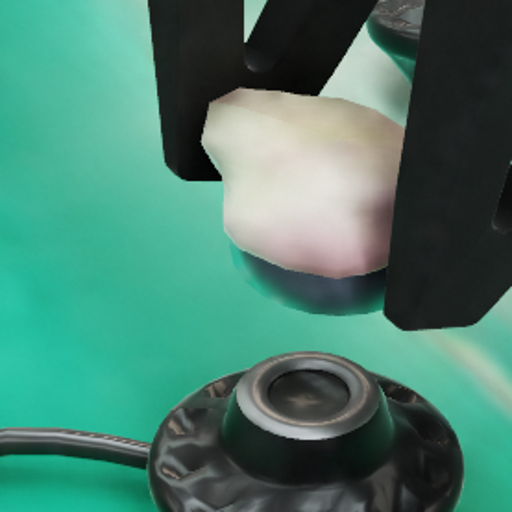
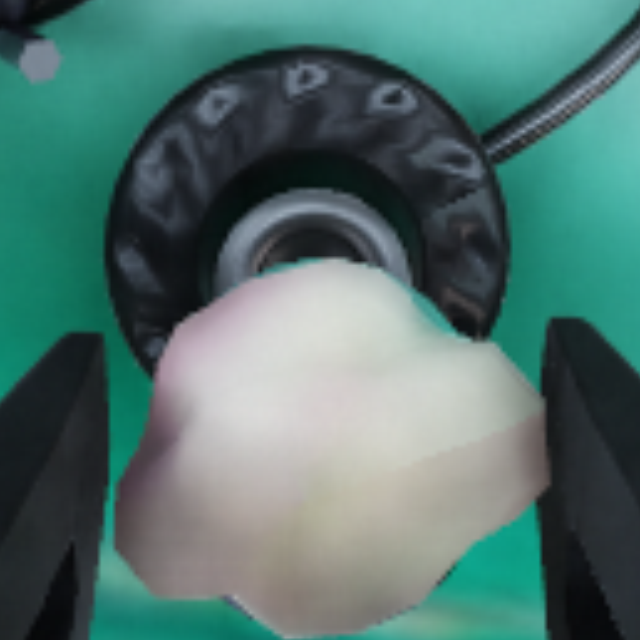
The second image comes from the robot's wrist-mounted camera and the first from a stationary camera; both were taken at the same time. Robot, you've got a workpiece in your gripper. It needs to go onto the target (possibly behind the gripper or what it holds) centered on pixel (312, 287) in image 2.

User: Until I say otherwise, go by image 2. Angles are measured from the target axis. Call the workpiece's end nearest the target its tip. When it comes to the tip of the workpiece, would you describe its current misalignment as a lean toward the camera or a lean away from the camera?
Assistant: Away

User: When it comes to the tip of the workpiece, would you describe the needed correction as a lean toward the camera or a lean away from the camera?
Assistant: Toward

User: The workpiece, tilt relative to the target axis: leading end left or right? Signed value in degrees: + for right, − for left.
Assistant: 3

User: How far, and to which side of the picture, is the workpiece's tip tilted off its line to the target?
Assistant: 3° to the right

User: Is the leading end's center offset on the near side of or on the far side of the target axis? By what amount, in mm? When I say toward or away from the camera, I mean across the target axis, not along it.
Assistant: far side, 4.0 mm

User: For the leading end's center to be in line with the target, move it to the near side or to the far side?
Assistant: near side
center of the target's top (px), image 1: [309, 390]
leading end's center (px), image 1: [335, 248]
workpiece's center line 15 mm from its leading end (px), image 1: [338, 147]
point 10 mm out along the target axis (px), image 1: [309, 326]
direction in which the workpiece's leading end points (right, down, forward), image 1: [-0.13, 0.70, 0.70]
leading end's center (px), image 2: [322, 420]
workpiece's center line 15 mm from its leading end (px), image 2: [318, 499]
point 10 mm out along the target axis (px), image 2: [317, 325]
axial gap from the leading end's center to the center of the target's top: 19.8 mm
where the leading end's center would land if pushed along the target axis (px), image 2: [312, 331]
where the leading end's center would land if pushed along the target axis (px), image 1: [332, 377]

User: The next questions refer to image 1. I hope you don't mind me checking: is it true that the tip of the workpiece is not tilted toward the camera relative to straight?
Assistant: Yes

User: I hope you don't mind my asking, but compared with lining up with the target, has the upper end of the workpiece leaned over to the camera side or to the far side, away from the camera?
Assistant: Camera side
